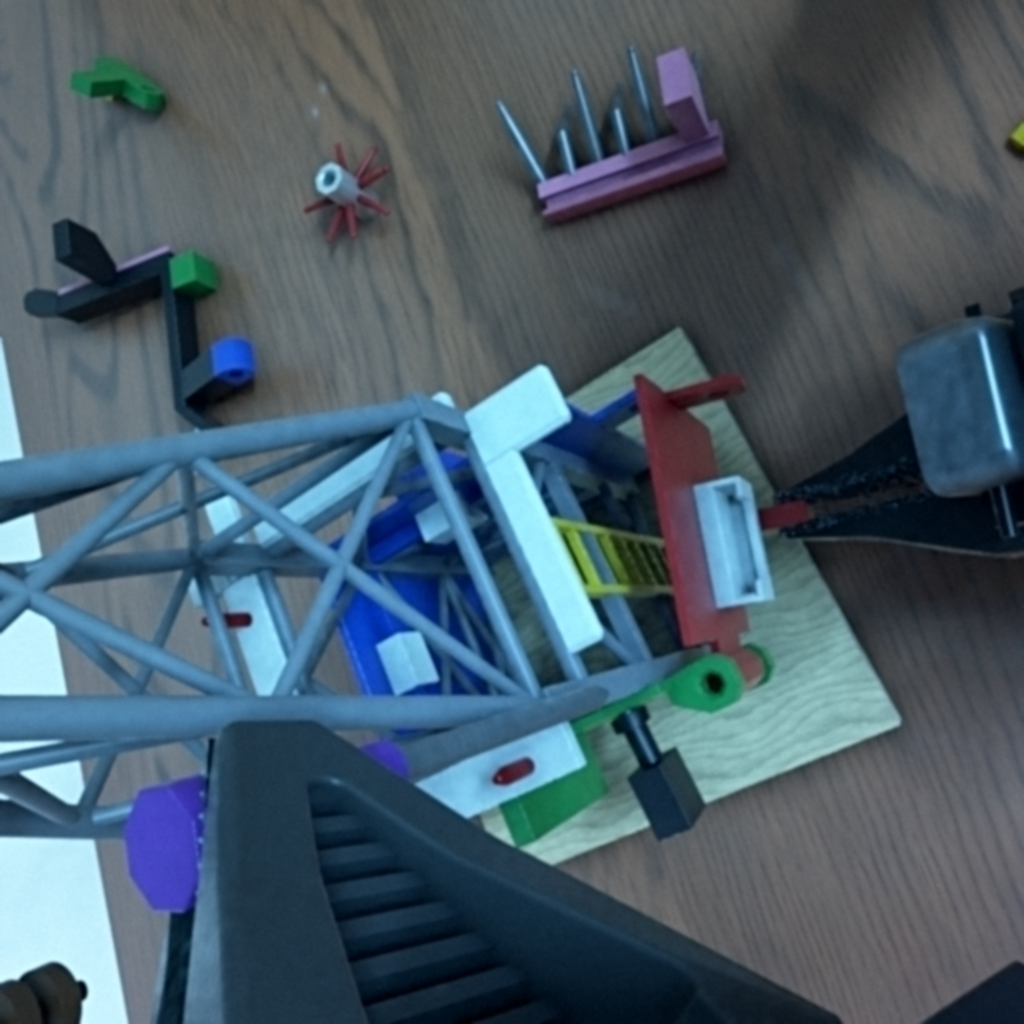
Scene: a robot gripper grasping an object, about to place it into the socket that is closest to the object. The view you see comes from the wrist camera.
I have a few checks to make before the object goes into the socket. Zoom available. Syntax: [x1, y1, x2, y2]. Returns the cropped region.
[510, 590, 780, 860]
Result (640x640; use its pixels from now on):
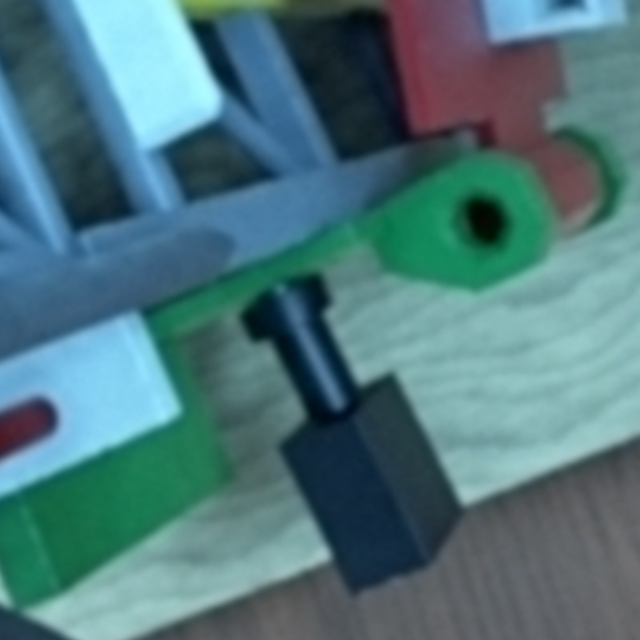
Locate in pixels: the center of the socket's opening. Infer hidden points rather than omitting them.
(475, 224)
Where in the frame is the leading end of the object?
(227, 245)
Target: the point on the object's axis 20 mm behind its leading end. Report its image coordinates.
(131, 278)
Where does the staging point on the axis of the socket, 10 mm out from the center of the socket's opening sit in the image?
(457, 232)
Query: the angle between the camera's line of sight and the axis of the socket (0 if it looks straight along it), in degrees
14
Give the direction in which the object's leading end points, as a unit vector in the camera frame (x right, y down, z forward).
[0.55, 0.02, 0.83]
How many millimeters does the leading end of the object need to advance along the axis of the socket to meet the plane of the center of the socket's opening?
Unclear when looking along the axis: roughly 49 to 78 mm. A side view would settle it.
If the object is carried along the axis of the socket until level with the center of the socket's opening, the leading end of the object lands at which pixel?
(388, 191)
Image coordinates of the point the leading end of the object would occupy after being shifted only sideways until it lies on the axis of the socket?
(335, 288)
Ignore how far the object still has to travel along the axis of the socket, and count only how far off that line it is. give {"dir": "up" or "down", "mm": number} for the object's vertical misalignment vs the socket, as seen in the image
{"dir": "up", "mm": 3.7}
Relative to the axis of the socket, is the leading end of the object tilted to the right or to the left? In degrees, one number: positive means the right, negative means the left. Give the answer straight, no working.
8
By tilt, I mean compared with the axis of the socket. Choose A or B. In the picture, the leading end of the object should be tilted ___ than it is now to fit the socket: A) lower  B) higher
A
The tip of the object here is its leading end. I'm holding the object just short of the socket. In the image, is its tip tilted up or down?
Up
